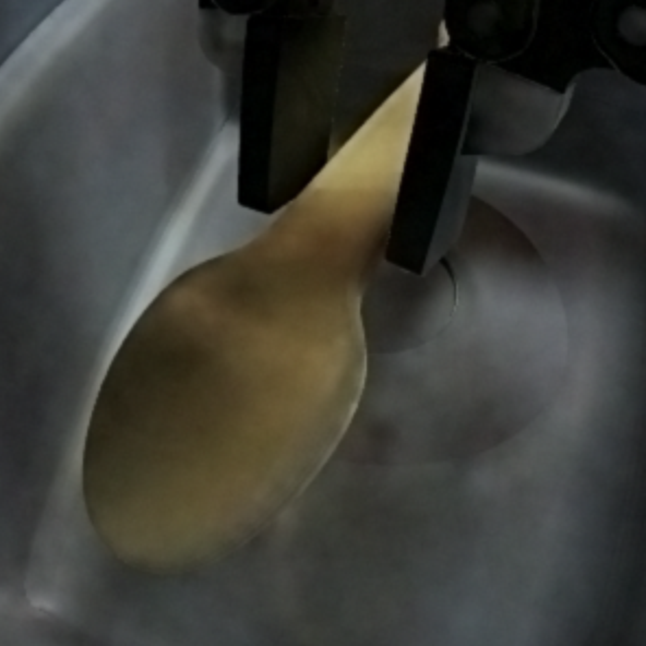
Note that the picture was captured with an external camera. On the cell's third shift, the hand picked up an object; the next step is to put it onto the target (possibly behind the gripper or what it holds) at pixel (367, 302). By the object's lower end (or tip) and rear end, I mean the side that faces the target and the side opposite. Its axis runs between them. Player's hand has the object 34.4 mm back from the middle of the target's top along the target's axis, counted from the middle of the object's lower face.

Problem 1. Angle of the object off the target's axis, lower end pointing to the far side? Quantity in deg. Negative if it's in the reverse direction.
0
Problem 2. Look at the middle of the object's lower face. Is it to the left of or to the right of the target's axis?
right
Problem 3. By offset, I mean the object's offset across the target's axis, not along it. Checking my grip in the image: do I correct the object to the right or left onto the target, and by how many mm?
Left, 5 mm
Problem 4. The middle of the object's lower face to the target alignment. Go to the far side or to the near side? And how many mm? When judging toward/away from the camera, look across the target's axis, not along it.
0 mm
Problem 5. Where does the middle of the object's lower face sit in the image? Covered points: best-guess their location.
(377, 211)
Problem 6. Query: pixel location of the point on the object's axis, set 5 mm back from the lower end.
(376, 194)
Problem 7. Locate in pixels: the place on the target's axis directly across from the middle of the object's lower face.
(354, 215)
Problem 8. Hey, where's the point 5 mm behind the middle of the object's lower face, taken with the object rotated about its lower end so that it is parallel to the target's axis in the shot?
(376, 194)
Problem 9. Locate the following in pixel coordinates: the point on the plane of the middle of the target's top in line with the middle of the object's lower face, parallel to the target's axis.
(385, 299)
